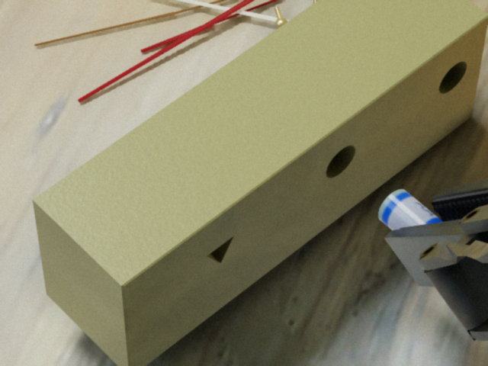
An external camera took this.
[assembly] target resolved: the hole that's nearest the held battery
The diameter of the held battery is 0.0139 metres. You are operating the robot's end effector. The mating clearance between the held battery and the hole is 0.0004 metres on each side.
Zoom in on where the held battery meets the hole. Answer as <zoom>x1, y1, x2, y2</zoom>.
<zoom>300, 130, 430, 260</zoom>
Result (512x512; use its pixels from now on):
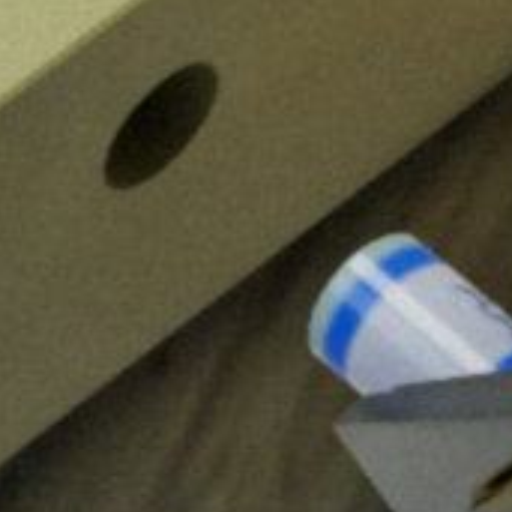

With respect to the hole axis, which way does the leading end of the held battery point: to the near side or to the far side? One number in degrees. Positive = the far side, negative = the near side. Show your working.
If it were straight, the held battery would be seen about 68° from end-on
It's seen about 63° from end-on
Its rear end leans 68 - 63 = 5° to the near side, so its leading end points to the far side
Final answer: +5

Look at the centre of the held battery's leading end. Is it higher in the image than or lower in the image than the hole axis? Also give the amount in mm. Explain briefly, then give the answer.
Leading end at [361, 292], hole at [161, 126]
Gap along the axis ≈ 26.0 mm
Pushed straight in, it lands at [162, 122]
Its miss has a component of 3.7 px toward the top of the picture
Scale that way ≈ 10.8 px/mm
Offset = 3.7 / 10.8 = 0.3 mm
Final answer: 0.3 mm higher
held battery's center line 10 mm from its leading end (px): [436, 356]
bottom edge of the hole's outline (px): [109, 187]
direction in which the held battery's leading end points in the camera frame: [-0.64, -0.57, 0.51]
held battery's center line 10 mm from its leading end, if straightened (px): [439, 360]
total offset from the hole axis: 0.5 mm
